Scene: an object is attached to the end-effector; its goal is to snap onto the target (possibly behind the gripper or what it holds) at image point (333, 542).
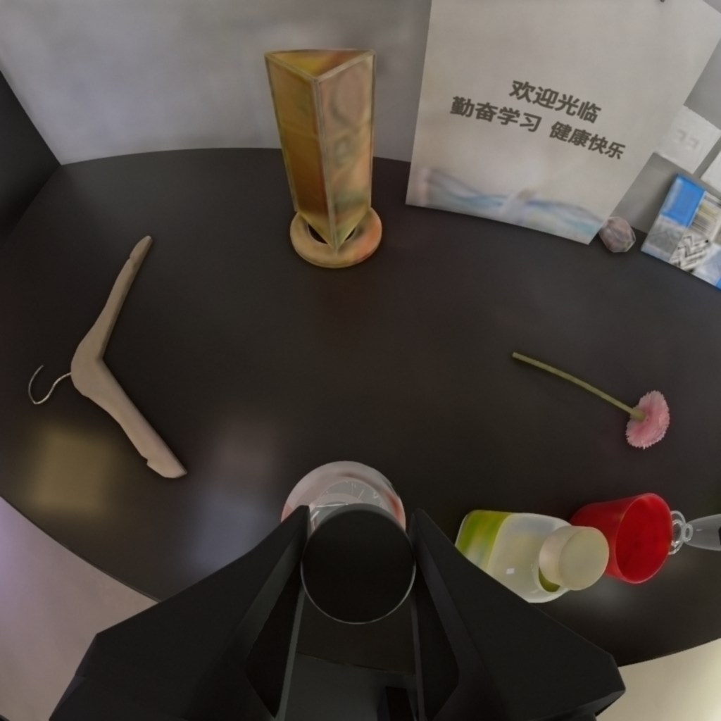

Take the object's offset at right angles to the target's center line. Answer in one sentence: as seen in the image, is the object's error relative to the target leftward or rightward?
Its error is rightward.

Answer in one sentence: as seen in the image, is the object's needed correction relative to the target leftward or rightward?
Its needed correction is leftward.

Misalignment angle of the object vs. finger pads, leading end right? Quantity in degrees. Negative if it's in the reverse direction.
0

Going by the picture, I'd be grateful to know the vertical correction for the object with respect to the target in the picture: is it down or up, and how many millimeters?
Up, 2.1 mm

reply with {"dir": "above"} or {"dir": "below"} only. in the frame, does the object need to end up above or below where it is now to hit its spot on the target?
{"dir": "above"}

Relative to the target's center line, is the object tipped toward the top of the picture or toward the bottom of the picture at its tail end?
Down

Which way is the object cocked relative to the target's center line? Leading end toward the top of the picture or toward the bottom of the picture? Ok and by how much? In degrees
4° up

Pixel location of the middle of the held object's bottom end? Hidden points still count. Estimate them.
x=358, y=556

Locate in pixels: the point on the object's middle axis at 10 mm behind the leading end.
x=358, y=565

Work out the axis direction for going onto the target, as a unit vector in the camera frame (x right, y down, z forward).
[0.00, 0.36, 0.93]

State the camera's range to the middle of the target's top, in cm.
12.7 cm

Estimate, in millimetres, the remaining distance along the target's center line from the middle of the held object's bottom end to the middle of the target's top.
Unclear from nearly end-on: probably 11 to 24 mm. A look from the side would settle it.

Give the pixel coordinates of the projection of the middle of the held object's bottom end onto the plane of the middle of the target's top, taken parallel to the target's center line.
x=359, y=548

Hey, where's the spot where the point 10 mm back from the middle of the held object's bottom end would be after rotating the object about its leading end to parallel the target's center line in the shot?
x=358, y=562

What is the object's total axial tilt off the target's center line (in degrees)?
4
